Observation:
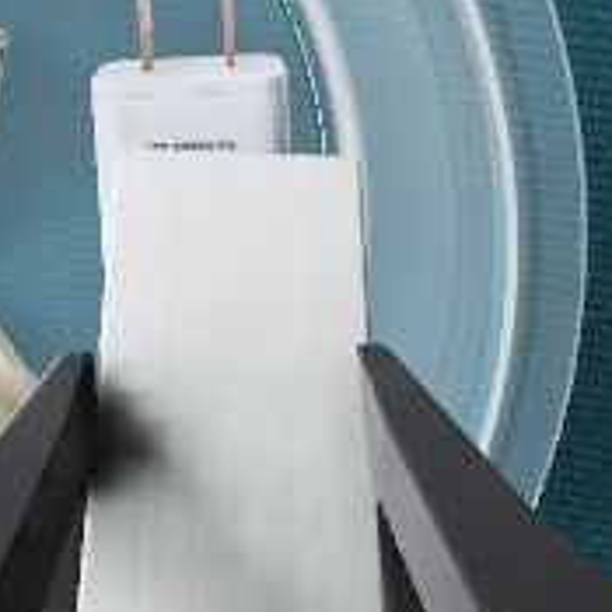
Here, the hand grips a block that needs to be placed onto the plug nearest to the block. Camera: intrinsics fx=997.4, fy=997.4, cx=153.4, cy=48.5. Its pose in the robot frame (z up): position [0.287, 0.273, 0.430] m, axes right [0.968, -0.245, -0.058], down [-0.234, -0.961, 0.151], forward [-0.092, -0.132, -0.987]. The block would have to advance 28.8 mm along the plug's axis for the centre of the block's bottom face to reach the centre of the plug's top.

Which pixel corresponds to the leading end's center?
(229, 317)
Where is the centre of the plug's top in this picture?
(195, 221)
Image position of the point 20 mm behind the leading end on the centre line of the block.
(234, 413)
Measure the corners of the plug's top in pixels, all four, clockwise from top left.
(97, 81), (277, 72), (290, 357), (117, 362)
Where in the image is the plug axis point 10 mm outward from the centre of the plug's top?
(193, 245)
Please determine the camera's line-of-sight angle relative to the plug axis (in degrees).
19 degrees
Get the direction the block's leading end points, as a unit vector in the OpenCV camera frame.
[0.05, -0.22, 0.97]
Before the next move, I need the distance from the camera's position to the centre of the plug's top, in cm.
14.9 cm
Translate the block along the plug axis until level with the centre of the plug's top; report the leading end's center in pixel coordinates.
(226, 235)
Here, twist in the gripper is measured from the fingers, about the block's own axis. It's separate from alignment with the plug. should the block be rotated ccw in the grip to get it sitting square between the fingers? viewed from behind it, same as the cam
yes
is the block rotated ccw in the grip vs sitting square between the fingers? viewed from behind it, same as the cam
no
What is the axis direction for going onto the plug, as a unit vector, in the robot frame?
[0.00, 0.00, -1.00]
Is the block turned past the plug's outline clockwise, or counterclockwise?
clockwise
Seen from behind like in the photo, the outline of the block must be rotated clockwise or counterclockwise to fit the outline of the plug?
counterclockwise
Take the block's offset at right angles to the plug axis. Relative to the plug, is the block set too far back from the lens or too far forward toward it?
Too far back from the lens, 2 mm.
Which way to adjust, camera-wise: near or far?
Near.
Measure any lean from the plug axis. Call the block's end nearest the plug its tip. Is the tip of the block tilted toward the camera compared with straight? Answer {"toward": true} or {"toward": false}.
{"toward": true}
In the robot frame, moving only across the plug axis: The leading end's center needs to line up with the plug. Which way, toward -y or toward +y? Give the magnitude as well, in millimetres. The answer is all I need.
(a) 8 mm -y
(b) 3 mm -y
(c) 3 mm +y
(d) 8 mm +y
c
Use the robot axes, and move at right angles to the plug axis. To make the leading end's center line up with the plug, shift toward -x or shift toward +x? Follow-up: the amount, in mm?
-x, 4 mm
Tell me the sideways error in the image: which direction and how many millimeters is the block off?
Right, 5 mm
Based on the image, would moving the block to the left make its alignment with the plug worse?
No
